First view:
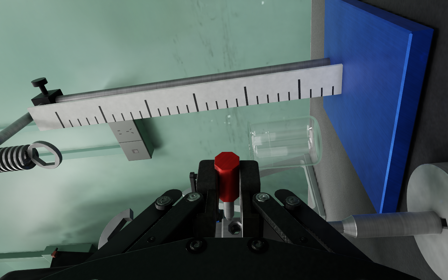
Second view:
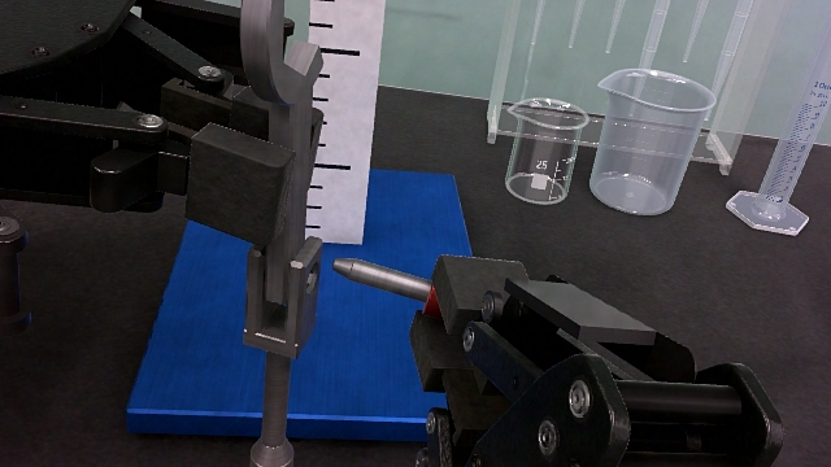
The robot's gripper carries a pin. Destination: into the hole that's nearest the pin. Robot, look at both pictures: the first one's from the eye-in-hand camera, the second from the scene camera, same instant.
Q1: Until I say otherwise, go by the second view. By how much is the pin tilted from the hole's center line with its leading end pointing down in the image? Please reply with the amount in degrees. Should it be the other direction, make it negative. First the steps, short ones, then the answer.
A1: Leading end at (333,263)
20 mm back along its center line: (421,289)
If it were straight, that would be at (421,288)
The difference has a component of 1.4 px down in the image
At about 4.63 px/mm, that's 1.4 / 4.63 = 0.3 mm
Its back end leans asin(0.3 / 20) = 1° that way, so its leading end points up in the image
=> -1
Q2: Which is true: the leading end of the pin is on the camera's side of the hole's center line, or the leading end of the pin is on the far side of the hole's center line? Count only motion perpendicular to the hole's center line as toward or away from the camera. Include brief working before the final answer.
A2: The second view: leading end at (333,263), hole at (312,277)
The first view: leading end at (229,218), hole at (235,227)
Let g be the gap along the axis, d the offset away from the second view's camera, and s the offset downward in the second view
s ≈ -4.1 mm
In the second view it looks 3.6 mm out along the axis: 0.97 g + 0.25 d = 3.6
In the first view it looks -1.3 mm across the axis (right is positive): 0.81 d + 0.59 s = -1.3
Solving: g = 3.4 mm, d = 1.4 mm
=> far side
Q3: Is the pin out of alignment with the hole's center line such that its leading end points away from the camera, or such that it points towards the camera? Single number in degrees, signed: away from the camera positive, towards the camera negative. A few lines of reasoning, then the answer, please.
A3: If it were straight, the pin would be seen about 77° from end-on
It's seen about 87° from end-on
Its back end leans 87 - 77 = 10° away from the camera, so its leading end points towards the camera
=> -10
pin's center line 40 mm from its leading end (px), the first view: (227,166)
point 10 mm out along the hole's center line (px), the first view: (232,219)
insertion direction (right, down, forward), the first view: [0.15, 0.62, 0.77]
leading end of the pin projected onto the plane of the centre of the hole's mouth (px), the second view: (318,259)
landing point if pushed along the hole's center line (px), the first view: (230,221)
